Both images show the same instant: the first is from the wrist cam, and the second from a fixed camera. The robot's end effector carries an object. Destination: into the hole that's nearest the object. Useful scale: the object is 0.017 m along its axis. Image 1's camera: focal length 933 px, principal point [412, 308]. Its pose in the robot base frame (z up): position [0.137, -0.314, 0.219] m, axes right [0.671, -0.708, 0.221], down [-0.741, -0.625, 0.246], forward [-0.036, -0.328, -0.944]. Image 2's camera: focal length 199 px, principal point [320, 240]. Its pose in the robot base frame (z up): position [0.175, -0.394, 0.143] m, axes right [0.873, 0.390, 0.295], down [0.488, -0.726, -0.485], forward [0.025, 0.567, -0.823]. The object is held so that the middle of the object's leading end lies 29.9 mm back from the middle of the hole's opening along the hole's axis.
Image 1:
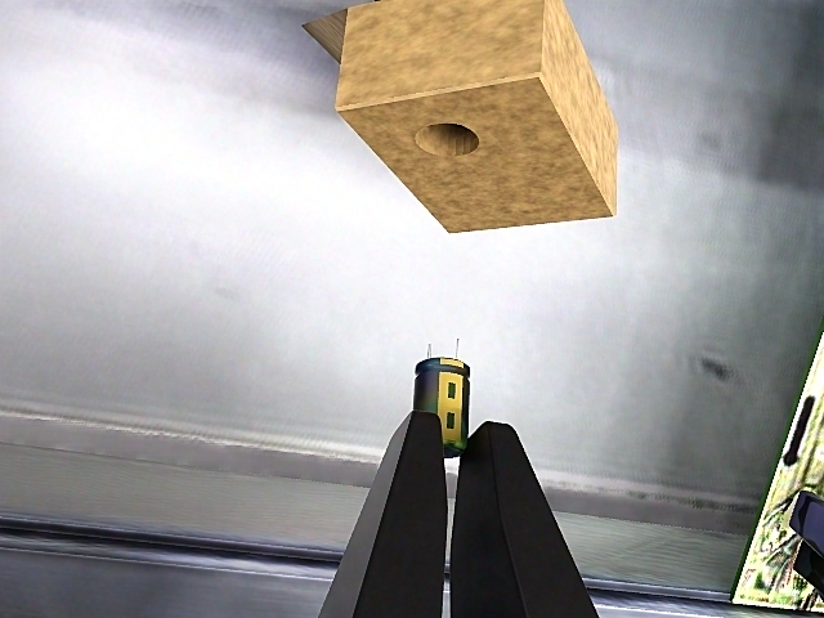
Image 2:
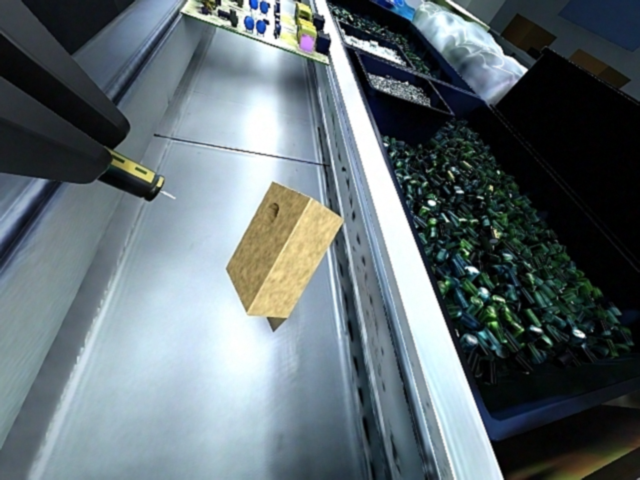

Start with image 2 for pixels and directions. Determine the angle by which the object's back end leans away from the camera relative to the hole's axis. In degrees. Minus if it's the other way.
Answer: -5

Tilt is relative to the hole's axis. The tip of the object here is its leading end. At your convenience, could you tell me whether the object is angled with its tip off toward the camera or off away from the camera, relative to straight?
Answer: Away

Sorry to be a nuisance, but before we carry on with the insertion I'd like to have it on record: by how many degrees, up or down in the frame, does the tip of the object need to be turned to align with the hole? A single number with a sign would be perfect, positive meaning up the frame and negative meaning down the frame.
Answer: +4°

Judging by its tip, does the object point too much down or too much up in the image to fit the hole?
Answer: down

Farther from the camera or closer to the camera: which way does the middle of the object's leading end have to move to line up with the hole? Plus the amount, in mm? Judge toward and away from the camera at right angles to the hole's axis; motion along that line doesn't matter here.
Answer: closer, 2.8 mm
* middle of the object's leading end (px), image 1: [444, 341]
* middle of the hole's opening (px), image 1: [447, 140]
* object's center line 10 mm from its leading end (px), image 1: [441, 403]
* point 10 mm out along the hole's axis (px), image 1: [442, 198]
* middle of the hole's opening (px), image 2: [270, 214]
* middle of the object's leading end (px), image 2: [173, 197]
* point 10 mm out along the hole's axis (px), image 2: [248, 203]
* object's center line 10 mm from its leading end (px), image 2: [132, 177]
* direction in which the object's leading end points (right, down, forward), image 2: [0.57, 0.36, 0.74]
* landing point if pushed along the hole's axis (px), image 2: [259, 231]
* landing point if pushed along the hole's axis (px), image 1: [458, 167]
